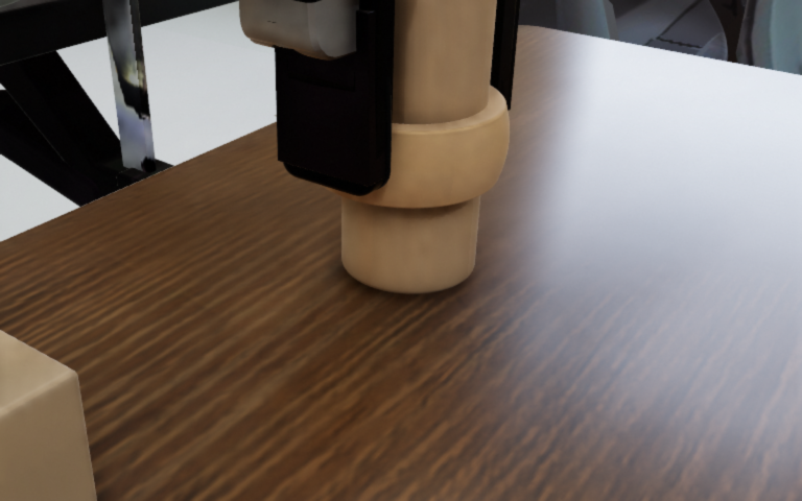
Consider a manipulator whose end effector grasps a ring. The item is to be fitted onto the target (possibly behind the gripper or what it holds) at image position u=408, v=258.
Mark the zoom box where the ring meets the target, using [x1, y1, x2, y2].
[260, 110, 560, 410]
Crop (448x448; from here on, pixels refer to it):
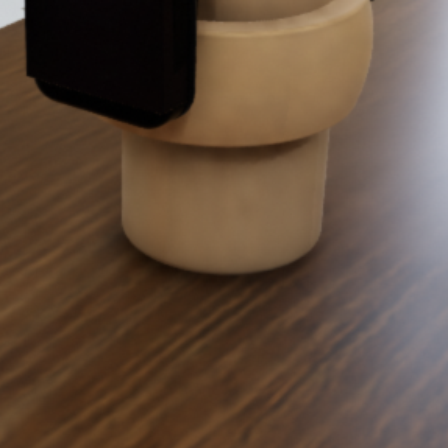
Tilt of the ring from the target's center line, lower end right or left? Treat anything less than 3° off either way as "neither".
neither
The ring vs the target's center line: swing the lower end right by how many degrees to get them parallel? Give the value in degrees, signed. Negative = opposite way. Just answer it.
1
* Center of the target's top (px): (221, 221)
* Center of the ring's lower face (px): (214, 86)
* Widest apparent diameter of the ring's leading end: 291 px
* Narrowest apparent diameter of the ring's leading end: 116 px
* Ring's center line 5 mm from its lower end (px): (216, 53)
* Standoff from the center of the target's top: 21.5 mm
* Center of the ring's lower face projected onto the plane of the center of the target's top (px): (208, 220)
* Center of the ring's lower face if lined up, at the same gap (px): (227, 86)
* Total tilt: 1°
